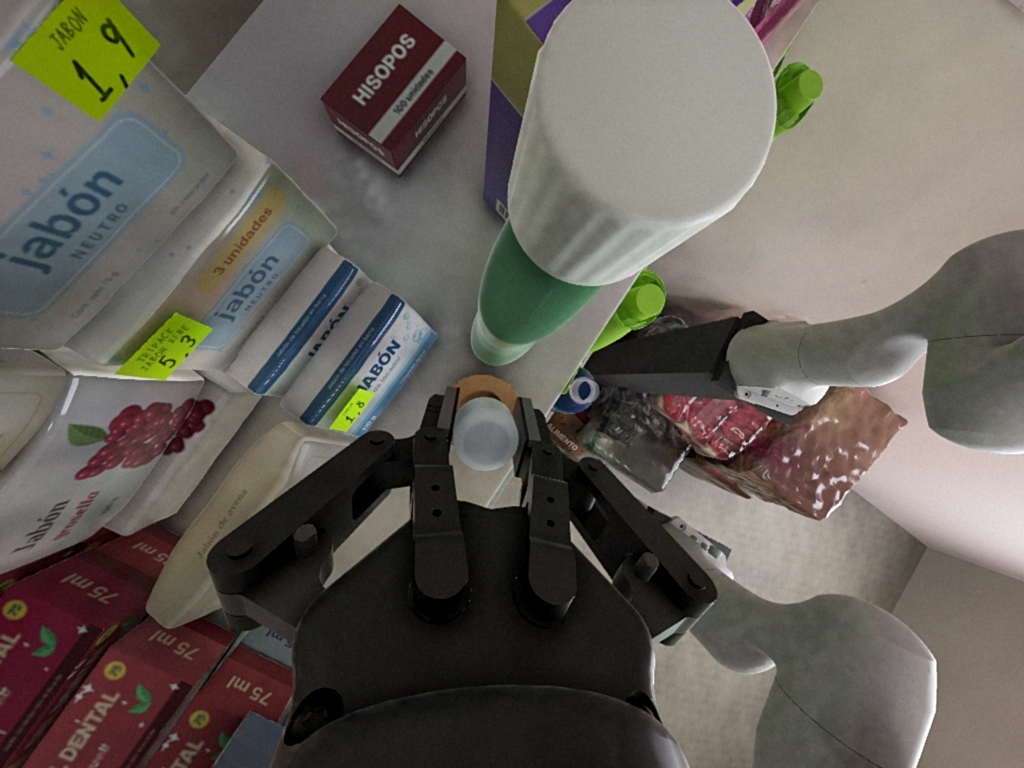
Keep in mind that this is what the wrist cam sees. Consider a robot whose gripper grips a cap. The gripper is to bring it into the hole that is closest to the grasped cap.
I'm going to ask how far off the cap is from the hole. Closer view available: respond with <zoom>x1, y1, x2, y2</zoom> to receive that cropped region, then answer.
<zoom>410, 350, 530, 470</zoom>
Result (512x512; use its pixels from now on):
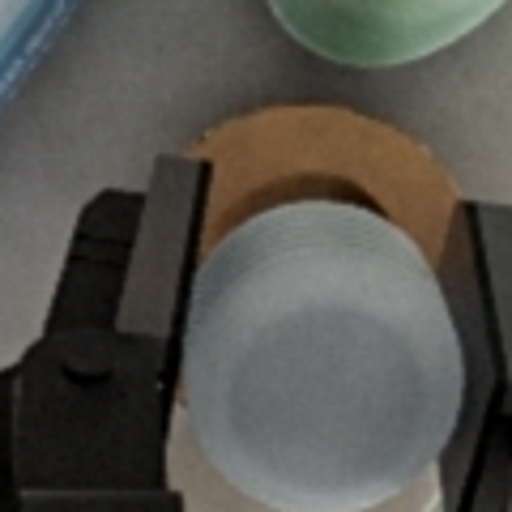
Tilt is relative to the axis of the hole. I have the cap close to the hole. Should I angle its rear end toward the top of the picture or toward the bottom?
Top
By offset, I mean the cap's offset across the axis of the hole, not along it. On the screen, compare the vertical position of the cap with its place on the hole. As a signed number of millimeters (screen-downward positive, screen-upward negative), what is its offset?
+1.1 mm
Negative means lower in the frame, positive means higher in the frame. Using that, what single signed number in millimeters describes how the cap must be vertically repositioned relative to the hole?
+1.1 mm
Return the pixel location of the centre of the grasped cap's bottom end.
[315, 323]
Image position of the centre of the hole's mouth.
[308, 279]
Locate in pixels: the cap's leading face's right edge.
[441, 321]
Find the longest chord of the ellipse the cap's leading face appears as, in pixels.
257 px
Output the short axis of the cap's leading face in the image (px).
238 px
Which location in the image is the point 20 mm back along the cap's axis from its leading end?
[323, 387]
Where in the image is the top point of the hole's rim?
[308, 170]
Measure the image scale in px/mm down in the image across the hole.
6.9
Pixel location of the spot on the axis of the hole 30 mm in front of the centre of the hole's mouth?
[324, 306]
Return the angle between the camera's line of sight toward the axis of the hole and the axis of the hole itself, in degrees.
7°
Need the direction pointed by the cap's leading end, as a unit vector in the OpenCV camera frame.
[-0.13, -0.22, 0.97]
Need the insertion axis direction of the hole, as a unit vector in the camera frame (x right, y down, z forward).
[-0.15, -0.02, 0.99]
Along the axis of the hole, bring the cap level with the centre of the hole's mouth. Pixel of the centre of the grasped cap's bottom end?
[297, 287]
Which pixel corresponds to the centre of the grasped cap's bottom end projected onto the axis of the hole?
[328, 313]
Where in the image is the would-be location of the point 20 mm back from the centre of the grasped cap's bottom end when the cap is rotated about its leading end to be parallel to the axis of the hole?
[328, 350]
